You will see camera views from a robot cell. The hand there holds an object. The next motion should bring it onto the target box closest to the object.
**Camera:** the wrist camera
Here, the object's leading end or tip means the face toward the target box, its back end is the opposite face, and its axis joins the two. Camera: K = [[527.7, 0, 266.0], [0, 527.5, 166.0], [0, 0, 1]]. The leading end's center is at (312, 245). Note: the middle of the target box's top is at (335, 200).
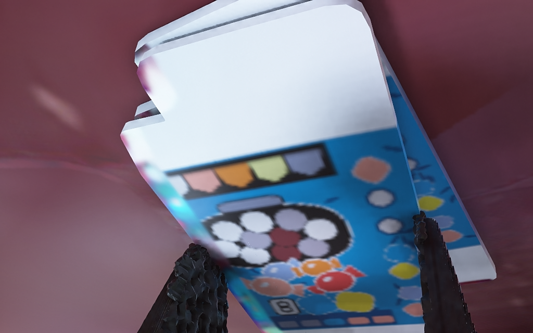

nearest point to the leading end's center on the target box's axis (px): (335, 242)

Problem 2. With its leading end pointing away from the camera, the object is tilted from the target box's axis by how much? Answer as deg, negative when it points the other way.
8

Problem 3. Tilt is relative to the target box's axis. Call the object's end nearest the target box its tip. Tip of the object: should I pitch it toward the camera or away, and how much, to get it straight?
Toward, 8°

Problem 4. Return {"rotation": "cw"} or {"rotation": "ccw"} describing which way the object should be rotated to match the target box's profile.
{"rotation": "ccw"}

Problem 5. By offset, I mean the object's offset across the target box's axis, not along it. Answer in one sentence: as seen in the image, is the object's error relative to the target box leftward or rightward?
Its error is leftward.
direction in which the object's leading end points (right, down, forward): [0.13, -0.72, 0.68]

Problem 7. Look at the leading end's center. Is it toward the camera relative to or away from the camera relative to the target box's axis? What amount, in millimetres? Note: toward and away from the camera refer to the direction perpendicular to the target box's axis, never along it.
away, 2.6 mm
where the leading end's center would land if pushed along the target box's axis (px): (313, 204)

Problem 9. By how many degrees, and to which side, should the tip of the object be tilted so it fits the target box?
2° to the left

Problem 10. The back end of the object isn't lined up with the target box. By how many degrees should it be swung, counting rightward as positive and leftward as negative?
+2°

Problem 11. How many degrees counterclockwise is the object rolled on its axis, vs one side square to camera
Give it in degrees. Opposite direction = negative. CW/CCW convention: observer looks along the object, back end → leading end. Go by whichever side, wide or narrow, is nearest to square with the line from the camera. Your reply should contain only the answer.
20
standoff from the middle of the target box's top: 12.7 mm
